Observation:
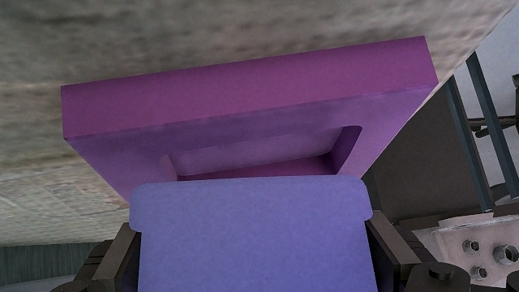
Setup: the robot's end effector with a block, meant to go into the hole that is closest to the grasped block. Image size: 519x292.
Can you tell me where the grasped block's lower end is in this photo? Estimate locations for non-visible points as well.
(250, 222)

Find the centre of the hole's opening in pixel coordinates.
(261, 168)

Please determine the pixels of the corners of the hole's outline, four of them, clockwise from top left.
(155, 154), (370, 122), (334, 177), (181, 202)

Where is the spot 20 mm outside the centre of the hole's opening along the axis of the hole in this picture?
(270, 217)

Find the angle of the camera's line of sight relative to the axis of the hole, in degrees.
74°

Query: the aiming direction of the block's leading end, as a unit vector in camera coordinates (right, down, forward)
[-0.05, -0.84, 0.53]

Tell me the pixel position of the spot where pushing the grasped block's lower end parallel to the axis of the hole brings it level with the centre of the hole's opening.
(239, 156)

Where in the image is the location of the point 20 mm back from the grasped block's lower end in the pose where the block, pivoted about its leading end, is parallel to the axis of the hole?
(260, 281)

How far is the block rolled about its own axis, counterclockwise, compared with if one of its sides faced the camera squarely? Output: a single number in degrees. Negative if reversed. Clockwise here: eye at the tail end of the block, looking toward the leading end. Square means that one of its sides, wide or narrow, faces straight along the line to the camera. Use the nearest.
-1

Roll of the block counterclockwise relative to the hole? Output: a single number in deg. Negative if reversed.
0

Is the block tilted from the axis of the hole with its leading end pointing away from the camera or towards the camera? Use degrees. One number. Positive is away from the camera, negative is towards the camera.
14

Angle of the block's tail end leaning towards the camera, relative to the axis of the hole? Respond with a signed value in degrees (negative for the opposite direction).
14

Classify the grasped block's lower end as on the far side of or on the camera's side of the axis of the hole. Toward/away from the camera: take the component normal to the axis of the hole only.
camera's side

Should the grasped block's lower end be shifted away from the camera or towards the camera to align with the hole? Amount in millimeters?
away, 20 mm

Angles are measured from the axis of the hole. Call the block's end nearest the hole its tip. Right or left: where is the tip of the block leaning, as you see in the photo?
right

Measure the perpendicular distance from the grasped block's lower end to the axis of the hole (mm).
22 mm
